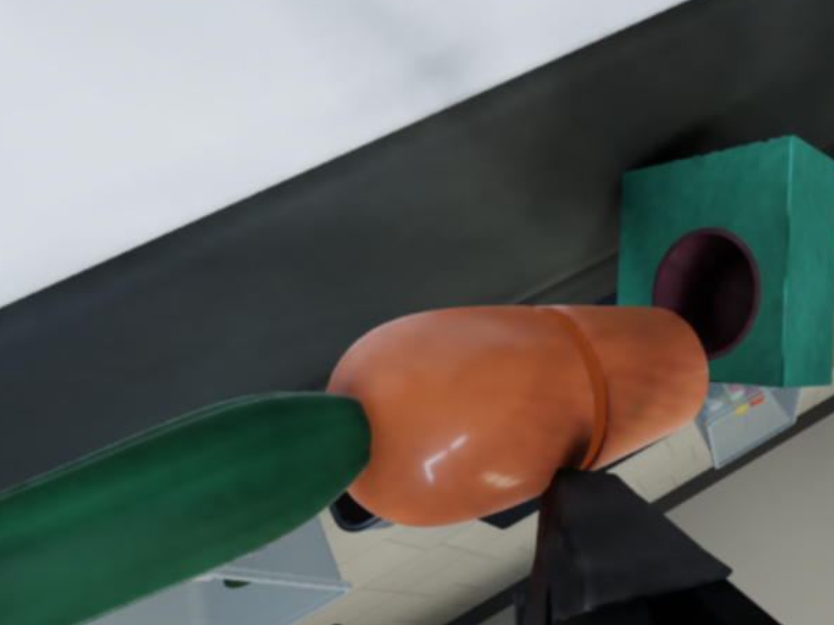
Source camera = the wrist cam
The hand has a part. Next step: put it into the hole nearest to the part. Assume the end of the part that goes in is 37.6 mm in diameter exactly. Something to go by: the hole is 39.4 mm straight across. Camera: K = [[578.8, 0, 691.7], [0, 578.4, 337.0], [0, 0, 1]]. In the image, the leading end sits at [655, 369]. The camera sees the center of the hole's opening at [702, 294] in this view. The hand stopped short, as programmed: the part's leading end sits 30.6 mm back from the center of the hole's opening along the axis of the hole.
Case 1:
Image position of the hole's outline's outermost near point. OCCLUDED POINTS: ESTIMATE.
[754, 295]

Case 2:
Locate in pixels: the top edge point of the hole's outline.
[707, 232]

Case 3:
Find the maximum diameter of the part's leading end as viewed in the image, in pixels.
127

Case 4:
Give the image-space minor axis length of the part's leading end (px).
99

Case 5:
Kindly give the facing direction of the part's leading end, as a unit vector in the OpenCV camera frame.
[0.58, -0.09, 0.81]

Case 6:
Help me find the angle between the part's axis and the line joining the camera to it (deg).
40

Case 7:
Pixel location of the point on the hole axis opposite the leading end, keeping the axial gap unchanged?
[634, 283]

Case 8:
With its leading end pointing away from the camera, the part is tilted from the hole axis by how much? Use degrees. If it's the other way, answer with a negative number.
4

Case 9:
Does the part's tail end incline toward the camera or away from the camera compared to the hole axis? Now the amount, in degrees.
4° toward

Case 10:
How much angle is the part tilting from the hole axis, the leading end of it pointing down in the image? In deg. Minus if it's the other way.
-7

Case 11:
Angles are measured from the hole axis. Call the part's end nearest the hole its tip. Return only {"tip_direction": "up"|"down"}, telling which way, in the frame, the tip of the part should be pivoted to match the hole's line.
{"tip_direction": "down"}

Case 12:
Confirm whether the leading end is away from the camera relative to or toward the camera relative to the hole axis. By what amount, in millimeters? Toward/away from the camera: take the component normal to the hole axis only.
10 mm toward

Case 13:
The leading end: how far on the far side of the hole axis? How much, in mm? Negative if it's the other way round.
-10

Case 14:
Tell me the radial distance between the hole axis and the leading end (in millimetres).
25
